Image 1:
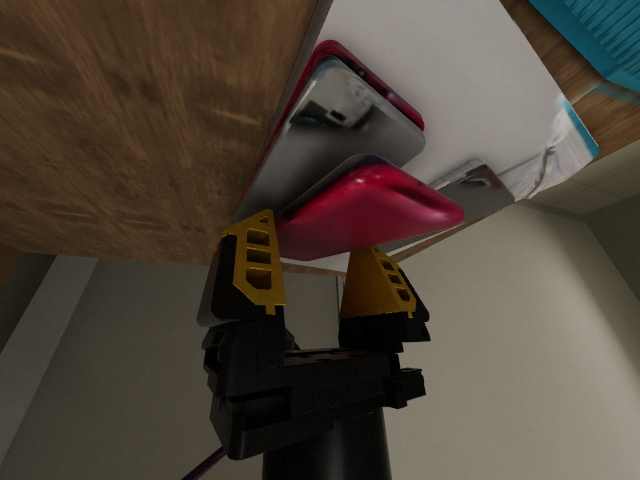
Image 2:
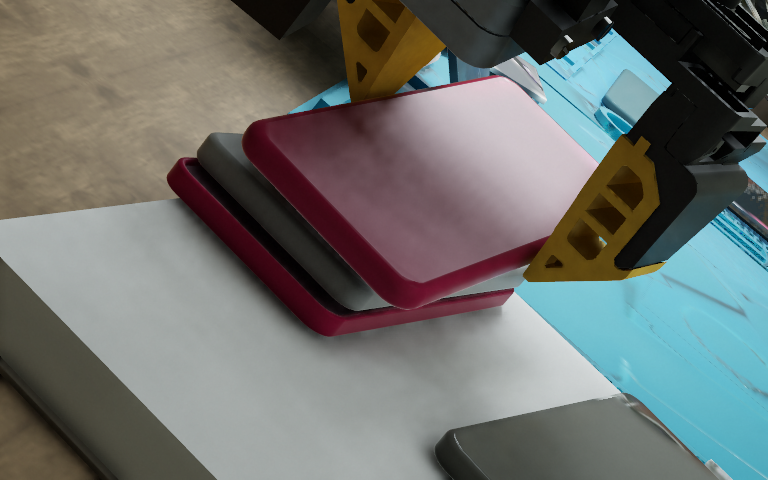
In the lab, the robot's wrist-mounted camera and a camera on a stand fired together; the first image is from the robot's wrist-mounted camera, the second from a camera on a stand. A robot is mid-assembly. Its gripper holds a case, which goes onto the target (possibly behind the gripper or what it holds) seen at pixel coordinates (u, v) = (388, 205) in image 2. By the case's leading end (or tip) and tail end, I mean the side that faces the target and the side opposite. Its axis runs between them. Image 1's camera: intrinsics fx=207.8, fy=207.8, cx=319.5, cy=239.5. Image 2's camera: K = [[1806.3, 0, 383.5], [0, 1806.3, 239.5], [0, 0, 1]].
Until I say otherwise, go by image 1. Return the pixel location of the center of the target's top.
[306, 196]

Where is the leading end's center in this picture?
[319, 229]

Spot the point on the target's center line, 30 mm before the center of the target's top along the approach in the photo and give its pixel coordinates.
[306, 235]

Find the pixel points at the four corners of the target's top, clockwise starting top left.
[324, 57], [432, 145], [300, 244], [230, 227]

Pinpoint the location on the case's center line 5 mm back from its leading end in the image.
[319, 236]

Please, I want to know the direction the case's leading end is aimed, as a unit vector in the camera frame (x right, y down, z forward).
[0.07, -0.96, 0.28]

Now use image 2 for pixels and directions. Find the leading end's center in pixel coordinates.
[449, 188]

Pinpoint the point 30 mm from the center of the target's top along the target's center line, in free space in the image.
[447, 133]

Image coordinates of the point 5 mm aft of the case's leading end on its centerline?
[458, 177]

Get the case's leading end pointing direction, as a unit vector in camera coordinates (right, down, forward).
[-0.53, 0.70, 0.47]

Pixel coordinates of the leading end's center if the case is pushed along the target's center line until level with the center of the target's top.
[411, 235]

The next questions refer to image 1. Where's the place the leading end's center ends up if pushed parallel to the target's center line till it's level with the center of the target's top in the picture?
[319, 206]

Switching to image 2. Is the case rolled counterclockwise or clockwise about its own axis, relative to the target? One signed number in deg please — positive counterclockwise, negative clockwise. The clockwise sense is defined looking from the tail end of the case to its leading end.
0

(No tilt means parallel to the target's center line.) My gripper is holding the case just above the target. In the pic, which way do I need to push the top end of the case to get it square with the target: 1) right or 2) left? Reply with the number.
1

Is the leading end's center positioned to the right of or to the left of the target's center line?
right

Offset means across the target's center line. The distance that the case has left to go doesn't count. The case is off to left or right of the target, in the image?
Right

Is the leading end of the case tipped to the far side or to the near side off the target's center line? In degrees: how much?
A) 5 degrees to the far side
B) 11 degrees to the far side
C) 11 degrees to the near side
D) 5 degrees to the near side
B

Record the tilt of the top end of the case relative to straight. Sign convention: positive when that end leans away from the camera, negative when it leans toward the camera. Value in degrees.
-11°

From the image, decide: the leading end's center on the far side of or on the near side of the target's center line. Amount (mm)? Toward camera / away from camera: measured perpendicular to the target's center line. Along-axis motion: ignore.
near side, 9 mm
